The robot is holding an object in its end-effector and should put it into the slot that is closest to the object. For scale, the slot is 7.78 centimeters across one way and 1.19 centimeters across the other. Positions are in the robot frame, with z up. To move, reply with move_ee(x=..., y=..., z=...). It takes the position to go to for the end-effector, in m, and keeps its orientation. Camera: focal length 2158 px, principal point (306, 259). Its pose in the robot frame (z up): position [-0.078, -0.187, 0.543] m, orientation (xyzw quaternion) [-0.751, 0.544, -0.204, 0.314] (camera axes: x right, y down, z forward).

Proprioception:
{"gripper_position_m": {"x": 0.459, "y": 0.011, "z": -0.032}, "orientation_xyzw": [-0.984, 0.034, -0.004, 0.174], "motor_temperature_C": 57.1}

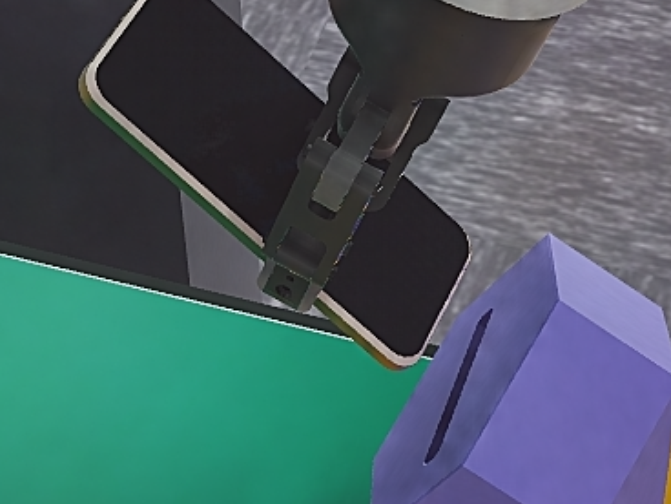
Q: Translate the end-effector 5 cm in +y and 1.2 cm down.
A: move_ee(x=0.459, y=0.061, z=-0.044)
